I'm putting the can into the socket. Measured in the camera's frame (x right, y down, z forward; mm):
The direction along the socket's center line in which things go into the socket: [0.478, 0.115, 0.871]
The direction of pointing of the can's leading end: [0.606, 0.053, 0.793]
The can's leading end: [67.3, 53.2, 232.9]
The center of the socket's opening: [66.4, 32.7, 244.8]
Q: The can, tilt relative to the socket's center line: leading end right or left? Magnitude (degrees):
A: 9° right
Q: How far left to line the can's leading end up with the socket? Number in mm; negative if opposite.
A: 5.1
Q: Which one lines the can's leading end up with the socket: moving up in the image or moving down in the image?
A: Up
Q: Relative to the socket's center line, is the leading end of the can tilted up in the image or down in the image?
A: Up
